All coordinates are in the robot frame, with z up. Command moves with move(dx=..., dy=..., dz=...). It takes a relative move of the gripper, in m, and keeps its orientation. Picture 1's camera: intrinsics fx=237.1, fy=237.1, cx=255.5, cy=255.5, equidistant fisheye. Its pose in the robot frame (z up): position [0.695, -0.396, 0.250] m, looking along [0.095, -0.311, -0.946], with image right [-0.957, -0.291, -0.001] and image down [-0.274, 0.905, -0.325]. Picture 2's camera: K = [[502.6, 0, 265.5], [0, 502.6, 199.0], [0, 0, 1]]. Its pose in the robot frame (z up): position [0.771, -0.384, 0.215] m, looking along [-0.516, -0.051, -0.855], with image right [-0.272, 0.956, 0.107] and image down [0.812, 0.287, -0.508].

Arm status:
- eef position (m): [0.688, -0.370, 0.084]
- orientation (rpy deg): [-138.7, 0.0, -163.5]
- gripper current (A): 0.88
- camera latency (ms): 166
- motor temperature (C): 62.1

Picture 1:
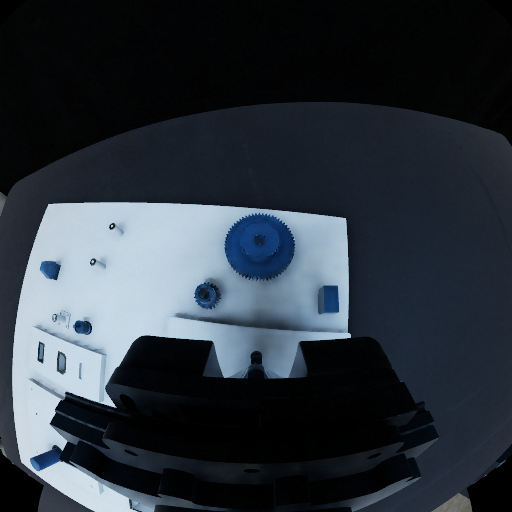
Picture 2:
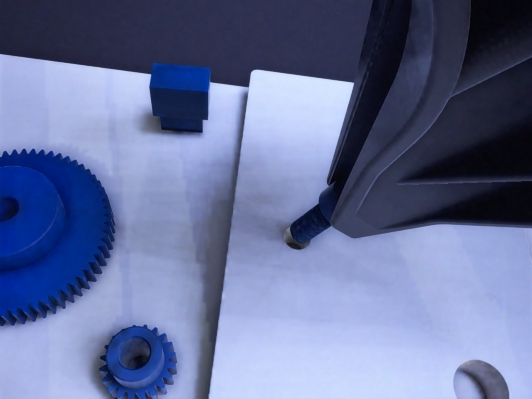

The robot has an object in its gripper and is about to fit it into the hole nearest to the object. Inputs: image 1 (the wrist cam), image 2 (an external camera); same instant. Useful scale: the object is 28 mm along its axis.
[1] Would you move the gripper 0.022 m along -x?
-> move(dx=-0.022, dy=0.000, dz=0.000)
